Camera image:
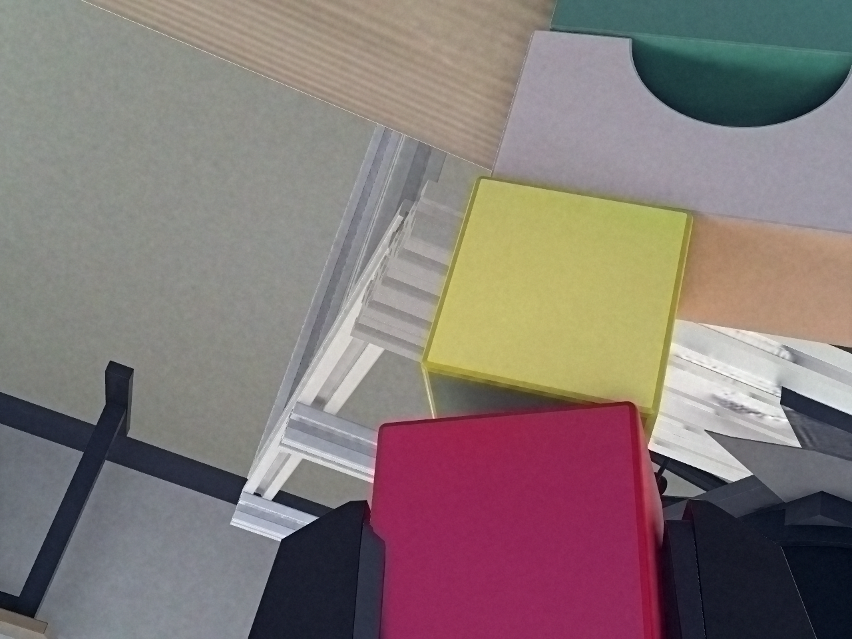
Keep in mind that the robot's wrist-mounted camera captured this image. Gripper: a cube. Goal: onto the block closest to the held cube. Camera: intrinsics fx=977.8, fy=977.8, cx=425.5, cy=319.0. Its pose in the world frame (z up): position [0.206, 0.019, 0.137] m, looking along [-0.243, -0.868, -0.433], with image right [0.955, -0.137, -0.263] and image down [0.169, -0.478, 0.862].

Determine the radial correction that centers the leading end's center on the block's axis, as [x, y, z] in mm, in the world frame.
[-0.5, -4.9, 0.0]
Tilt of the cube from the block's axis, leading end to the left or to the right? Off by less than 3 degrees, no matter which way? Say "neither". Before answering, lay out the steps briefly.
Leading end at (527, 462)
20 mm back along its center line: (527, 621)
If it were straight, that would be at (490, 620)
The difference has a component of 36.3 px to the right
At about 8.72 px/mm, that's 36.3 / 8.72 = 4.2 mm
Its back end leans asin(4.2 / 20) = 12° that way, so its leading end points to the left
Answer: Left
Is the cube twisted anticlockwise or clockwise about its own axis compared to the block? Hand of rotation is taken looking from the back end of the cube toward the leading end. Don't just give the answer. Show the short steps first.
Across its leading end, its midline runs from (412, 470) to (650, 452)
Matched to the block, that would run from (407, 459) to (650, 464)
So it's rolled about 13° anticlockwise
Answer: Anticlockwise
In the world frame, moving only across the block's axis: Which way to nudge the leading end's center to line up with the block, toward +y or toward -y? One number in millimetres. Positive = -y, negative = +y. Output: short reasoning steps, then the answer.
Move to the right ≈ 0.1 mm, along [0.99, -0.12, 0.00]
Move further from the camera ≈ 4.9 mm, along [-0.12, -0.99, 0.00]
y: 0.1 × -0.12 + 4.9 × -0.99 = -4.9 mm
Answer: 4.9
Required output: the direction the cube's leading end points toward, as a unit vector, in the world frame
[-0.22, -0.09, -0.97]
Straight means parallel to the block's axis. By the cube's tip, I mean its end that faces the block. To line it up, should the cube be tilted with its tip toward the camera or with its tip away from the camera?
Tilt it 7° with its tip toward the camera.
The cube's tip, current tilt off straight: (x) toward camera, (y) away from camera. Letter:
y
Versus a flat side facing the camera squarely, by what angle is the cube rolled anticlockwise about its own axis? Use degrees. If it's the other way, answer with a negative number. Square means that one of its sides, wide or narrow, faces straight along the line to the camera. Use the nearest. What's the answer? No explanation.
12
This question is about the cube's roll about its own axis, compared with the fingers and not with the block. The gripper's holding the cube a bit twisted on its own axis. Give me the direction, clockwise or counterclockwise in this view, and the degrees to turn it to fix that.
Clockwise, 12°
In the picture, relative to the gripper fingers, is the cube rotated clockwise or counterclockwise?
It's rotated counterclockwise.
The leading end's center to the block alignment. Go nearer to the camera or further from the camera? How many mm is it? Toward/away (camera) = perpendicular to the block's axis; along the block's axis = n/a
Further, 4.9 mm
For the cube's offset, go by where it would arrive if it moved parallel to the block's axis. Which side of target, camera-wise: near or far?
Near.
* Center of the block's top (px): (534, 435)
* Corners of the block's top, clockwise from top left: (416, 365), (659, 416), (634, 496), (436, 451)
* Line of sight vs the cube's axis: 65 degrees
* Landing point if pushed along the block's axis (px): (536, 422)
